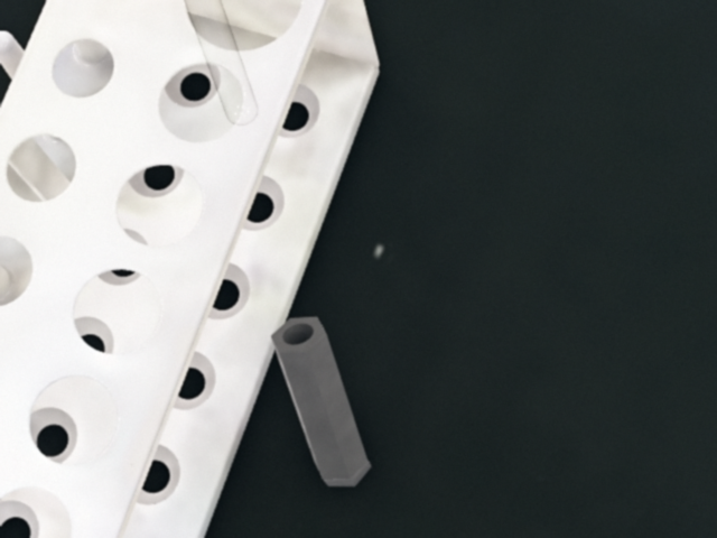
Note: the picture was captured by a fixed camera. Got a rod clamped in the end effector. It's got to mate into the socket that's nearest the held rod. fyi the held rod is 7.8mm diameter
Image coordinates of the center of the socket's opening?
(298, 334)
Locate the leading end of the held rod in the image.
(245, 120)
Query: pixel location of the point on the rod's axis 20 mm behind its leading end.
(221, 53)
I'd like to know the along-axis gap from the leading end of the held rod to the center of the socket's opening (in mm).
71
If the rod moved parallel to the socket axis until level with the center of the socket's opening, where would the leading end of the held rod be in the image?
(318, 342)
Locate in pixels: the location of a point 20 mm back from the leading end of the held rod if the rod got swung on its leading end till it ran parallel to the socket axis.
(221, 48)
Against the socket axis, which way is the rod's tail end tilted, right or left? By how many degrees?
1° left
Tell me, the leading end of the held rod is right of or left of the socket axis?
Right
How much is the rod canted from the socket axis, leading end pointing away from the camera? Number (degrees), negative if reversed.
+6
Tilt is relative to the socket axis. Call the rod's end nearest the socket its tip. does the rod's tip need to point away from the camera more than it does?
no
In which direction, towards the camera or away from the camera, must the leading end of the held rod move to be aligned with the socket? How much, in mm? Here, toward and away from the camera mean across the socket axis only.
6 mm away
